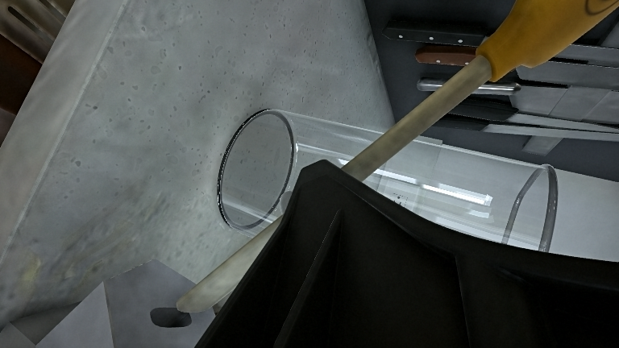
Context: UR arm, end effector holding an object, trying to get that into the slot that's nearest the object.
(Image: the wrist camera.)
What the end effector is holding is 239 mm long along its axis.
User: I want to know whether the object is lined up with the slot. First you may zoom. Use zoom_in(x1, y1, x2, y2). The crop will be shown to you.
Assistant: zoom_in(120, 190, 270, 340)
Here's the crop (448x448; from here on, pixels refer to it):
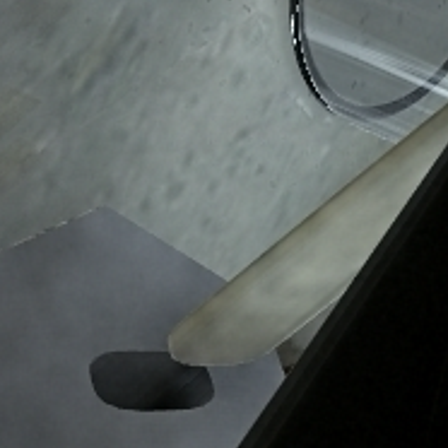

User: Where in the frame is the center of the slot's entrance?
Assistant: (155, 380)

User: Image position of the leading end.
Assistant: (209, 351)

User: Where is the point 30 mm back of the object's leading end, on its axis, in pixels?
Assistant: (354, 233)

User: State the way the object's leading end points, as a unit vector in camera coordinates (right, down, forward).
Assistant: [-0.74, 0.63, 0.22]

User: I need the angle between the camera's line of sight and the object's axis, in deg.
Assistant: 49°

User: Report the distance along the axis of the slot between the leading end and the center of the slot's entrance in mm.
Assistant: 7 mm

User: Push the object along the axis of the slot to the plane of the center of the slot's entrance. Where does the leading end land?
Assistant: (174, 383)

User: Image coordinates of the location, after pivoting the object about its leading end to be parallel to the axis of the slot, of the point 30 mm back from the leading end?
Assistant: (355, 220)

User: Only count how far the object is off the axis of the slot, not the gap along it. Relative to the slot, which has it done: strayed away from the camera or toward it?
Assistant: away

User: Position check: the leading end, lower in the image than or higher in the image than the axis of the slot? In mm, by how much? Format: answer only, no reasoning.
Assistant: lower, 2 mm

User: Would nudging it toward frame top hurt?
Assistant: No

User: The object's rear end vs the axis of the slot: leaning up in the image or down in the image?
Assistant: down

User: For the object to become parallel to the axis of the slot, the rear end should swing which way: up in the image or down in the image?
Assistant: up

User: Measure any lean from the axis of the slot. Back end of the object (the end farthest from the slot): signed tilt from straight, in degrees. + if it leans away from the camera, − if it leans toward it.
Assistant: -5°

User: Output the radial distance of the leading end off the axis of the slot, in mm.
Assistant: 3 mm
